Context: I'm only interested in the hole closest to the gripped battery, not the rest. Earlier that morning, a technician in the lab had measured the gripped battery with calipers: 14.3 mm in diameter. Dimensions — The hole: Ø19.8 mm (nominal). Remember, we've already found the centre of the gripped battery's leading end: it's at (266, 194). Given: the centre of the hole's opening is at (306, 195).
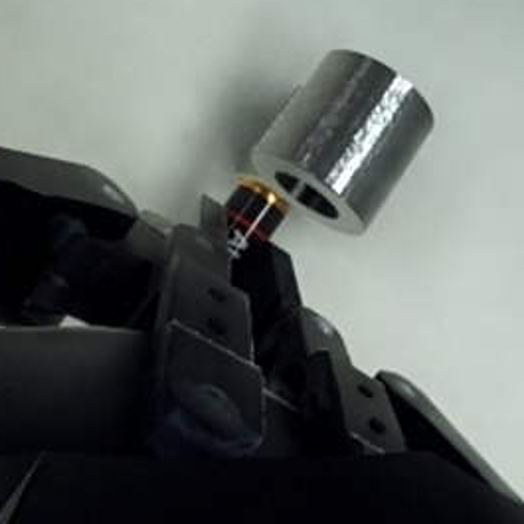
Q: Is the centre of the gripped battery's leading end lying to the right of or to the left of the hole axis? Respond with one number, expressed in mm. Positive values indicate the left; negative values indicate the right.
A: 8.4
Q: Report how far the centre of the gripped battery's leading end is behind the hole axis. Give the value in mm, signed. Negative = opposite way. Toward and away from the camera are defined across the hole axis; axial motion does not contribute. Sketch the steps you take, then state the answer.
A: Leading end at (266, 194), hole at (306, 195)
Gap along the axis ≈ 6.7 mm
Pushed straight in, it lands at (281, 172)
Its miss has a component of 4.6 px toward the viewer
Scale that way ≈ 1.04 px/mm
Offset = 4.6 / 1.04 = 4.4 mm
So: -4.4
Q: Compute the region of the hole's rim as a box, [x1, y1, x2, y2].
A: [274, 171, 339, 218]
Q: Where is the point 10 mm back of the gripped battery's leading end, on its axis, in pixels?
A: (242, 227)
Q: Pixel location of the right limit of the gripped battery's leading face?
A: (290, 210)
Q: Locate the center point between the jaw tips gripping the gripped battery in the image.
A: (220, 257)
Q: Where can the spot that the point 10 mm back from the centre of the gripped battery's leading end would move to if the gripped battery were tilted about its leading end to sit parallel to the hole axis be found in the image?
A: (242, 226)
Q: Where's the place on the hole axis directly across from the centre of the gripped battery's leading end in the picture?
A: (291, 216)
